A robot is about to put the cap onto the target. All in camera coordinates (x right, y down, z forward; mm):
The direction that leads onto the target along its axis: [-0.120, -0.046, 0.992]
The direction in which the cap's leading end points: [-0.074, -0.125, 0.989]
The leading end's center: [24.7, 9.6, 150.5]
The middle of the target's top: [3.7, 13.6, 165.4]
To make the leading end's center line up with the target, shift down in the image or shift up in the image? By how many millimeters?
Down, 4.6 mm
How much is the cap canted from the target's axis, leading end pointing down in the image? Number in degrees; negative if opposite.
-5
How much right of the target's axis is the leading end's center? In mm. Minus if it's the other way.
19.1
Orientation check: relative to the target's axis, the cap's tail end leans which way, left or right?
Left
